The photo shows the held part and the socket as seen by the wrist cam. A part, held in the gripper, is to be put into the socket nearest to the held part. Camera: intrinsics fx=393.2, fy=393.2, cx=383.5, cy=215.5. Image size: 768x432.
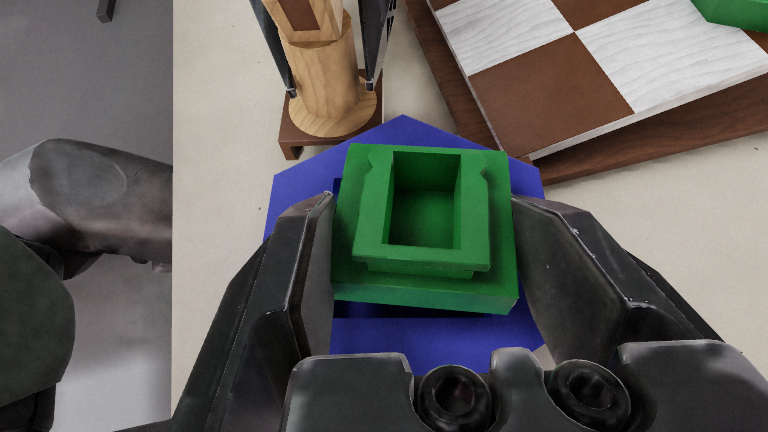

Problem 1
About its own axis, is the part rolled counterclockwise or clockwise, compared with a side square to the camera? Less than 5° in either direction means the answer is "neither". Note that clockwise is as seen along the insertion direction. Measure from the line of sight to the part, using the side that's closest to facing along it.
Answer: neither
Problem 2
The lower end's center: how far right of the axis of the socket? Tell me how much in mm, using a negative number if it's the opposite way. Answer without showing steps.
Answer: 4.7
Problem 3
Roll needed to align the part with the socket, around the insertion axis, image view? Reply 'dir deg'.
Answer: ccw 5
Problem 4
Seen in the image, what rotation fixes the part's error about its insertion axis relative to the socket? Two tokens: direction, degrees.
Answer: anticlockwise 5
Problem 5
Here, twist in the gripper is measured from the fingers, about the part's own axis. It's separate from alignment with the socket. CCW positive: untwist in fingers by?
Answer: +8°
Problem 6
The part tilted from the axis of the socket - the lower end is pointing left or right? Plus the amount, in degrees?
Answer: Left, 1°
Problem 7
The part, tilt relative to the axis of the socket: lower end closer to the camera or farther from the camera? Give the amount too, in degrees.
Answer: Closer, 4°
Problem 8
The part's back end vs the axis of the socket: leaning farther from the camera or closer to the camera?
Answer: Farther
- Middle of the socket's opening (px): (404, 240)
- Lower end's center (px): (421, 230)
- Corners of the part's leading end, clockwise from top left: (354, 164), (498, 172), (507, 315), (328, 299)
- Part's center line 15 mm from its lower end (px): (423, 199)
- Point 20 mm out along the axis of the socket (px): (403, 207)
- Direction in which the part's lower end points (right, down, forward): [0.04, 0.54, 0.84]
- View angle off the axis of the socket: 25°
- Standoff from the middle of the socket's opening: 6.5 mm
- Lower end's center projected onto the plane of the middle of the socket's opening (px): (420, 240)
